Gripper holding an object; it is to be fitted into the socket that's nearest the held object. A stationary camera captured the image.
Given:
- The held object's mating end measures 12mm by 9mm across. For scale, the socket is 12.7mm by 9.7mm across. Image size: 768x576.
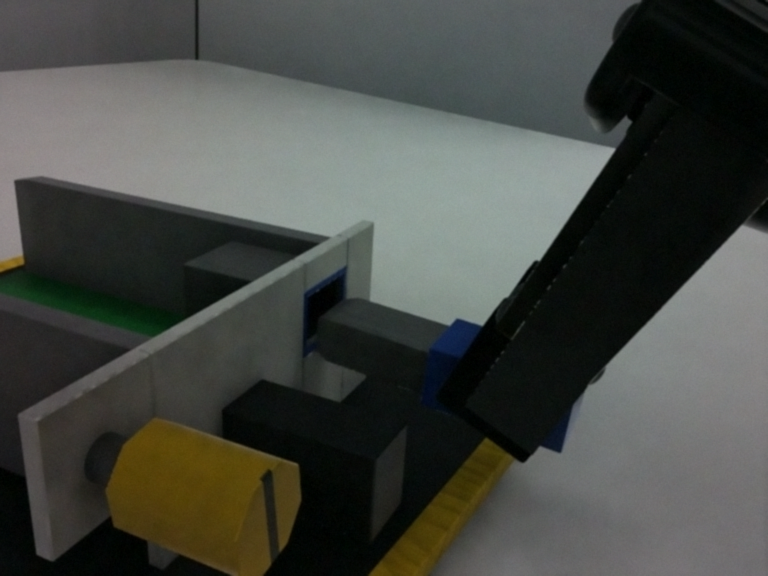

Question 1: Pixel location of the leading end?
[328, 324]

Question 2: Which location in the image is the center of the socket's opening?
[325, 311]

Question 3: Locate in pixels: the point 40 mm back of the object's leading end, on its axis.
[527, 389]

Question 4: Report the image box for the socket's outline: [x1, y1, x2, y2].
[307, 276, 342, 348]

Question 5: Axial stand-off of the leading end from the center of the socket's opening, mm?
2.4 mm

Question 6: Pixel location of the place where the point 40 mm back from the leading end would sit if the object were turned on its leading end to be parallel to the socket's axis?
[529, 375]

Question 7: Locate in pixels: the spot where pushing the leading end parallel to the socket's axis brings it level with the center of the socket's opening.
[318, 321]

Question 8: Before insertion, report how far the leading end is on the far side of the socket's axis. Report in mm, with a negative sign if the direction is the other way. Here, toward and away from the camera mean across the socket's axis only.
-2.1

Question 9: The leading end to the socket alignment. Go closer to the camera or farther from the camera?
farther

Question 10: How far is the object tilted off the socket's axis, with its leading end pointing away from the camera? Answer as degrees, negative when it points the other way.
-2.1

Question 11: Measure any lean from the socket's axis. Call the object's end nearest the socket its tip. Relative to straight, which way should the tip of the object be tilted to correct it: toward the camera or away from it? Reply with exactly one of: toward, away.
away

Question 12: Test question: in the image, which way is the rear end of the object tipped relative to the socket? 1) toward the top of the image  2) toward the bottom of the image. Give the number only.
2

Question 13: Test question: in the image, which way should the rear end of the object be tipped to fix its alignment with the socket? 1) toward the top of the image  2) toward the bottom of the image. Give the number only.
1

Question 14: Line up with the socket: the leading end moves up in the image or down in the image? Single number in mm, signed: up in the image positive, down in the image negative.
2.3

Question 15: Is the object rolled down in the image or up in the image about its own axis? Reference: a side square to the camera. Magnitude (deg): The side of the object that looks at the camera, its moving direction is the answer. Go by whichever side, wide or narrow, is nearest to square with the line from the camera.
down, 30.6°
